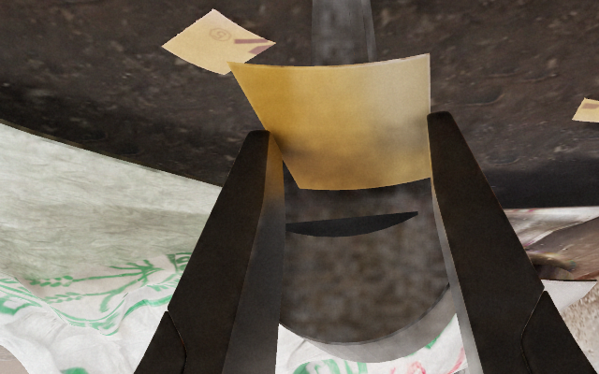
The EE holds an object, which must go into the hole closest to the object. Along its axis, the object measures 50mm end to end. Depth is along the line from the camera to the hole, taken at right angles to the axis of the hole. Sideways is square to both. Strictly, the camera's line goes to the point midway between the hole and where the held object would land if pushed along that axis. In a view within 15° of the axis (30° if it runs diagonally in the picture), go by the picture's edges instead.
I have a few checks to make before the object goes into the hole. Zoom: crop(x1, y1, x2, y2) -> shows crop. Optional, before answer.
crop(200, 0, 520, 320)
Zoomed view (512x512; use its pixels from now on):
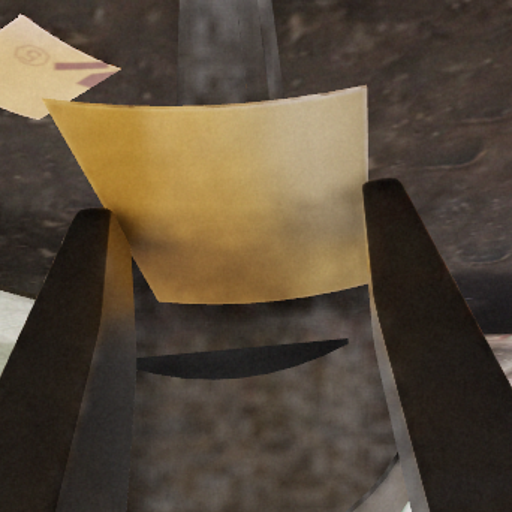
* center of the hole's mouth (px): [233, 363]
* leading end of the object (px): [263, 298]
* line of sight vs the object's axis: 24 degrees
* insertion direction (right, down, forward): [0.24, 0.35, 0.91]
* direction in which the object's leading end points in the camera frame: [0.24, 0.37, 0.90]
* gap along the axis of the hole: 6 mm
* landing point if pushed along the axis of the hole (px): [270, 314]
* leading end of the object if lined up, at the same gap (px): [225, 349]
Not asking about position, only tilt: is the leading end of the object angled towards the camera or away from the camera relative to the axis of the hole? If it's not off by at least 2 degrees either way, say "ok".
ok
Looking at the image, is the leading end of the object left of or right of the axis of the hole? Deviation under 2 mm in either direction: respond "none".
right
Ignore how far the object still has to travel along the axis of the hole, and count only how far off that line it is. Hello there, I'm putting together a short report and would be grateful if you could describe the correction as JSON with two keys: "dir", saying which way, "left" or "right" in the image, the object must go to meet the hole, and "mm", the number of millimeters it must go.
{"dir": "left", "mm": 7}
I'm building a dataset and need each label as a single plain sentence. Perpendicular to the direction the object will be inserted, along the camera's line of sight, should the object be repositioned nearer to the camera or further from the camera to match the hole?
It should be repositioned nearer to the camera.
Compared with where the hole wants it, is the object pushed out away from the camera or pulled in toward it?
Pushed out
